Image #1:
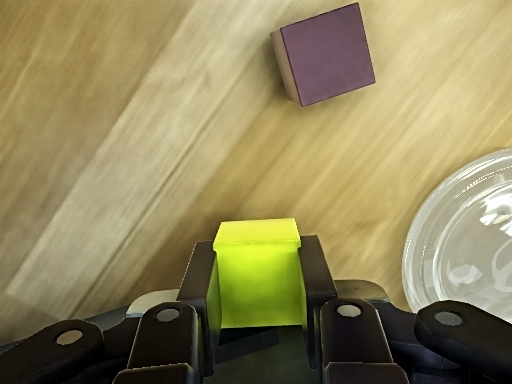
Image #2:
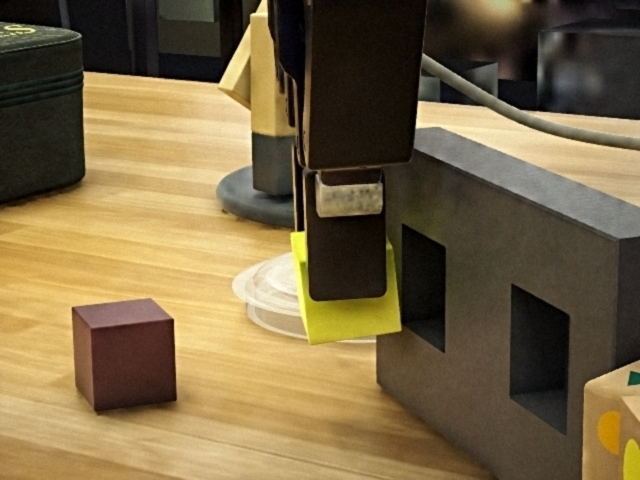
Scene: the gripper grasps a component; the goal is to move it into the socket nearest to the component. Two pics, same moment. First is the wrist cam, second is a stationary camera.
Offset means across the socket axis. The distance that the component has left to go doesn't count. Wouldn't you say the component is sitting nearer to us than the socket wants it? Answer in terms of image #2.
No
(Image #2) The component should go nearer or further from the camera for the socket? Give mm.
Nearer, 11.6 mm.
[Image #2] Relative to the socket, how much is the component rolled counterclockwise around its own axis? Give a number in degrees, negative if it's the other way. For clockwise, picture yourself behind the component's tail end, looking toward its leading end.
-5
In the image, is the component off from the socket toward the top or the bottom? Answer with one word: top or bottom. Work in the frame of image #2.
top
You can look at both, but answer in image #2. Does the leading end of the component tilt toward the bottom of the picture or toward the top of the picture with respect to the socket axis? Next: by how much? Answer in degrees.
2° up
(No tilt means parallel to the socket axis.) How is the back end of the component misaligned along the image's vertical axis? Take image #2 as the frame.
Tilted down
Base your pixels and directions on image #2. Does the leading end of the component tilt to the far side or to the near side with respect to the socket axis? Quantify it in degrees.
16° to the near side
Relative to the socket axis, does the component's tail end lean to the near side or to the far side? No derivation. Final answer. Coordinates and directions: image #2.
far side
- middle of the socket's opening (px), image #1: [230, 328]
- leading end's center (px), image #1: [261, 307]
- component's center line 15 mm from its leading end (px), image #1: [259, 264]
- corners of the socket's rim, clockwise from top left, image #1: [189, 316], [268, 291], [279, 343], [183, 374]
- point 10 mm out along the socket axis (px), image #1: [220, 304]
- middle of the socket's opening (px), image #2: [422, 287]
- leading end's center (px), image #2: [390, 274]
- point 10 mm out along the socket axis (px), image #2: [390, 290]
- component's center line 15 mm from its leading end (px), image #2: [339, 282]
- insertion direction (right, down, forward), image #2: [0.94, -0.10, 0.34]
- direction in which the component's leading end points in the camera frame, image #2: [0.99, -0.15, 0.07]
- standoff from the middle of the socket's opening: 0.0046 m
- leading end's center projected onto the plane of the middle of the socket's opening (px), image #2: [405, 272]
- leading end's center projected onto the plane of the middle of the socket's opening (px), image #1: [266, 319]
